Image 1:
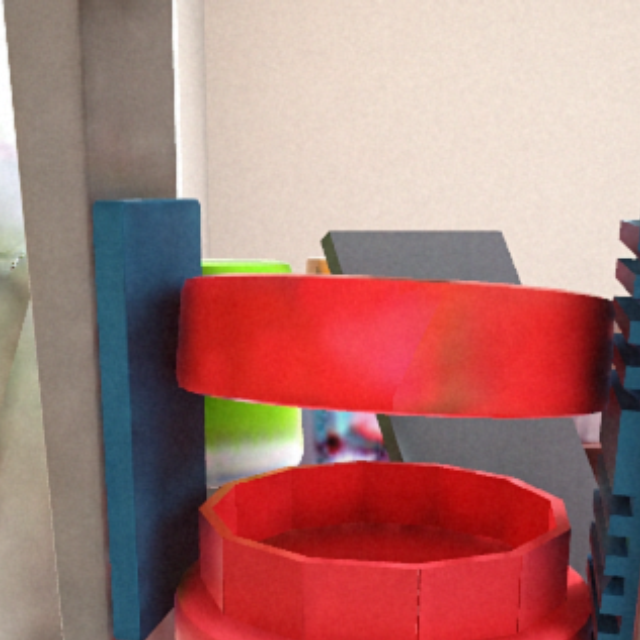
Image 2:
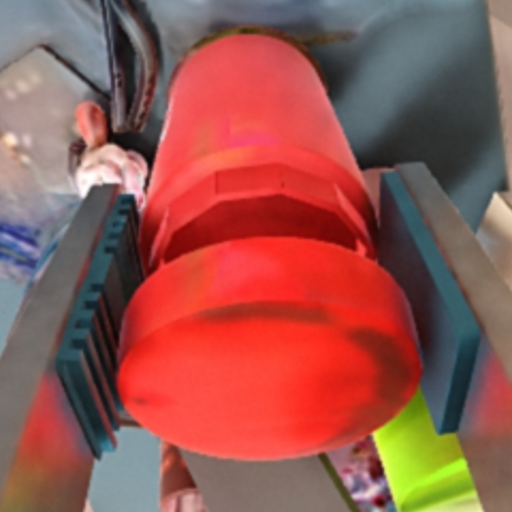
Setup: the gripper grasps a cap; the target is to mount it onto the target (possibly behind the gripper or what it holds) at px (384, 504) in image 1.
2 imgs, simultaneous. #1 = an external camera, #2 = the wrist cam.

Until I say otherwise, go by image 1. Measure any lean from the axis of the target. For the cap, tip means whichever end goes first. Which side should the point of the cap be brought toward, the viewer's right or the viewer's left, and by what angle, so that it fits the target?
The viewer's right, 2.2°

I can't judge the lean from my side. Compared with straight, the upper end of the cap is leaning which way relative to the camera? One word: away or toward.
away

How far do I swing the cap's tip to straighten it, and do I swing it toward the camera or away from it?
6.0°, away from the camera

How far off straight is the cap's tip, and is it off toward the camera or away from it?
6.0°, toward the camera

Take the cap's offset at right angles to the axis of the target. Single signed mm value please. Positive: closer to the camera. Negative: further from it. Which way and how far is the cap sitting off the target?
-2

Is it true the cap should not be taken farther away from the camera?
Yes

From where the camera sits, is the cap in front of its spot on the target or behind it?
behind
